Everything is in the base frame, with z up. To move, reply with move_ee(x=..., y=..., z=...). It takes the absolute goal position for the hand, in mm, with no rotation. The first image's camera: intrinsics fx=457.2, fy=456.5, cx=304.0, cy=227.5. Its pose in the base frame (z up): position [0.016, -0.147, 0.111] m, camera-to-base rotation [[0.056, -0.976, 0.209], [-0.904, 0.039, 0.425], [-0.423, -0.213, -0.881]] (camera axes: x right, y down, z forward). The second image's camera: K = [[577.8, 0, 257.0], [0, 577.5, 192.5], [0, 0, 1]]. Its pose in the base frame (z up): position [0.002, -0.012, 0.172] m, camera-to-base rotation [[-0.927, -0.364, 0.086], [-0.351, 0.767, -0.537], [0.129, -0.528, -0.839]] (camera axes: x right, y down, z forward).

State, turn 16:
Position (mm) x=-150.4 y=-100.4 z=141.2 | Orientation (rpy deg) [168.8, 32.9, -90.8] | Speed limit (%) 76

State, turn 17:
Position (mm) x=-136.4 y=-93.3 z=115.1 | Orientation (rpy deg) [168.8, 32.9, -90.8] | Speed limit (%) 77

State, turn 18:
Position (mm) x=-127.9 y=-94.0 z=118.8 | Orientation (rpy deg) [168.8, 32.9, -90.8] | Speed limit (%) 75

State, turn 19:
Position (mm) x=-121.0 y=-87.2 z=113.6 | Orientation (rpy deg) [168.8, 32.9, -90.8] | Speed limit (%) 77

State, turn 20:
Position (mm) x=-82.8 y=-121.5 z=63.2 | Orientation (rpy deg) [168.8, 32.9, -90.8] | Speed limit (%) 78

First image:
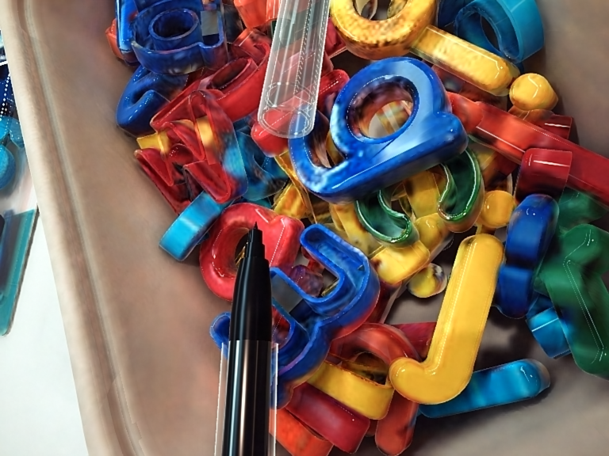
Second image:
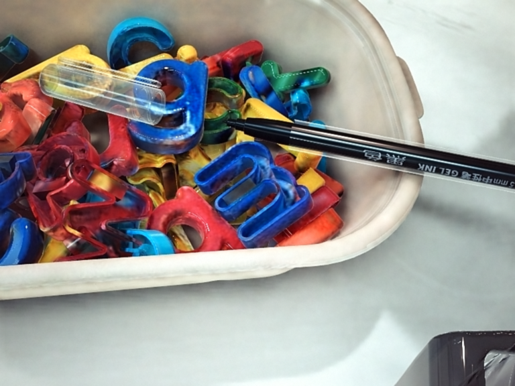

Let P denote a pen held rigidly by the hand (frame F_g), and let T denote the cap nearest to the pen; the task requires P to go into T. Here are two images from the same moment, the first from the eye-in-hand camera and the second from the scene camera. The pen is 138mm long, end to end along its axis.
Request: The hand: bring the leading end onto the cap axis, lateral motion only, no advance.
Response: move_ee(x=-83.2, y=-122.4, z=60.8)

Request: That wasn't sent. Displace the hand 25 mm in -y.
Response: move_ee(x=-82.8, y=-146.5, z=63.2)

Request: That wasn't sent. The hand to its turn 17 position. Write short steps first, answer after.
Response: Now at x=-82.8 y=-121.5 z=63.2
Move by x=-53.6 y=28.2 z=51.9
x: -82.8 - 53.6 = -136.4
y: -121.5 + 28.2 = -93.3
z: 63.2 + 51.9 = 115.1
Final answer: move_ee(x=-136.4, y=-93.3, z=115.1)
